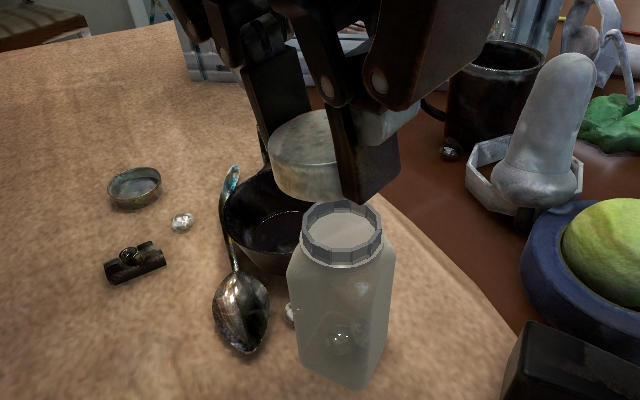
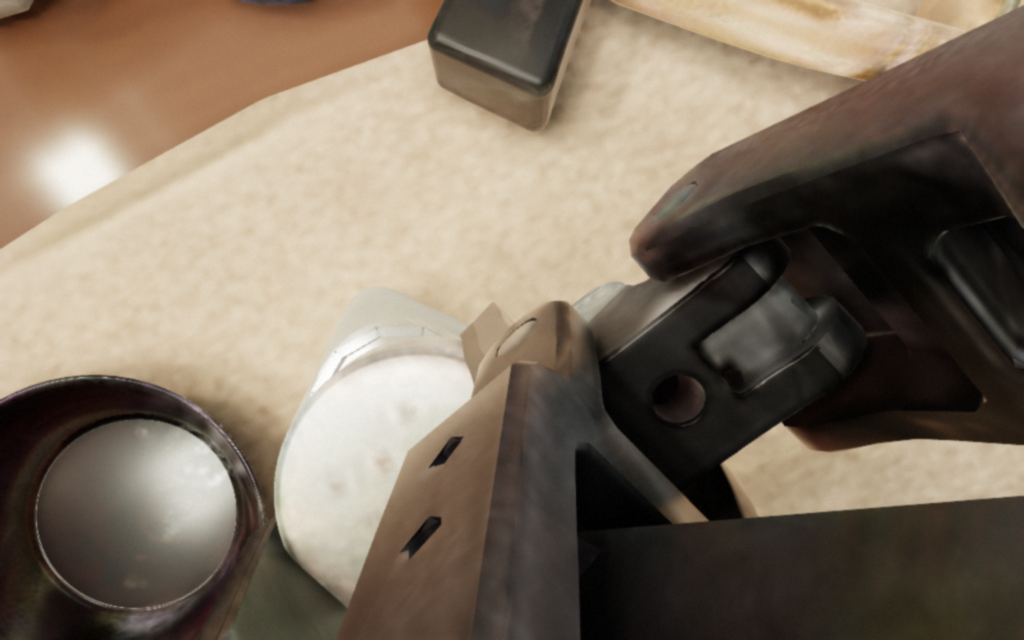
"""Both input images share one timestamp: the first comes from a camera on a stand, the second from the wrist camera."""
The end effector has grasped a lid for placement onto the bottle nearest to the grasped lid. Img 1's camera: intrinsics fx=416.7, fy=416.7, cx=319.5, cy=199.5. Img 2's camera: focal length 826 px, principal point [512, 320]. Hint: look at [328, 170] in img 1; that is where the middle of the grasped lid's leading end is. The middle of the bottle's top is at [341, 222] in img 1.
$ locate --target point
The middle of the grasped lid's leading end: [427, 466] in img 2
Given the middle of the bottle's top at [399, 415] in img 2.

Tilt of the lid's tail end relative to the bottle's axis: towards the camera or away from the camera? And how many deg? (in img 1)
2° away
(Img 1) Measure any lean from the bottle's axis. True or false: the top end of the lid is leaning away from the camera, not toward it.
True
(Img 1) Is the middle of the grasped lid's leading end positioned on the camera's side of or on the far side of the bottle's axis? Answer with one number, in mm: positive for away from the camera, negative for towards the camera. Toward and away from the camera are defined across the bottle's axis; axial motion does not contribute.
-6.0
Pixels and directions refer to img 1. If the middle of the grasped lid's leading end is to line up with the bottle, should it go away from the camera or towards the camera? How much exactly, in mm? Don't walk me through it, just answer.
6.0 mm away
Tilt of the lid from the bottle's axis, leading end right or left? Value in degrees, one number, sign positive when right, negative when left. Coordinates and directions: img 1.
5
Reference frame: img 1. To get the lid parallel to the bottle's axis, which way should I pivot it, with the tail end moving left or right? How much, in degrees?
5° right
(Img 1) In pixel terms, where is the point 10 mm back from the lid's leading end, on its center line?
[325, 147]
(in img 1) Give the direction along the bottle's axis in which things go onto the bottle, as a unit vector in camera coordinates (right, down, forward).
[0.04, 0.76, 0.65]
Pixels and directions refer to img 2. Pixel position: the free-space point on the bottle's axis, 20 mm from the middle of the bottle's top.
[393, 428]
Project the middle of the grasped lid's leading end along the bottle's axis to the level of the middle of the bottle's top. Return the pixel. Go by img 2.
[431, 437]
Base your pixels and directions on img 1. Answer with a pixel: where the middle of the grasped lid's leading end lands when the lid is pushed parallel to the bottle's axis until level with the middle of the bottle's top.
[331, 231]
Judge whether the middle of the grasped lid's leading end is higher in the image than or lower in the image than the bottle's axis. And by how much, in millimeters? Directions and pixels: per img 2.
4.3 mm lower
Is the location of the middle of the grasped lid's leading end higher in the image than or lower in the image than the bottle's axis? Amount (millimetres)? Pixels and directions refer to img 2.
4.3 mm lower
